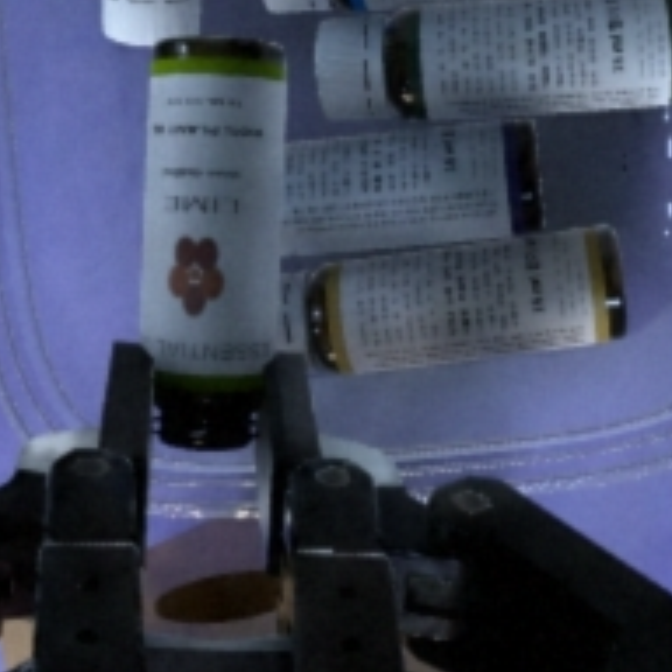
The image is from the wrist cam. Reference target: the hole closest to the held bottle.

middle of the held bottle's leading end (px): (204, 441)
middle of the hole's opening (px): (230, 595)
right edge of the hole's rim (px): (308, 582)
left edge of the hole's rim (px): (152, 607)
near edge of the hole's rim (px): (234, 620)
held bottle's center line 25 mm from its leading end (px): (209, 301)
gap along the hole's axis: 27.8 mm
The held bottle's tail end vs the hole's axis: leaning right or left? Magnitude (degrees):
11° right
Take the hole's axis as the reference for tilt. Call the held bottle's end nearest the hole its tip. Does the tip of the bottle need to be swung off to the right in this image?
Yes.
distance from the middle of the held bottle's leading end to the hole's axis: 4.1 mm
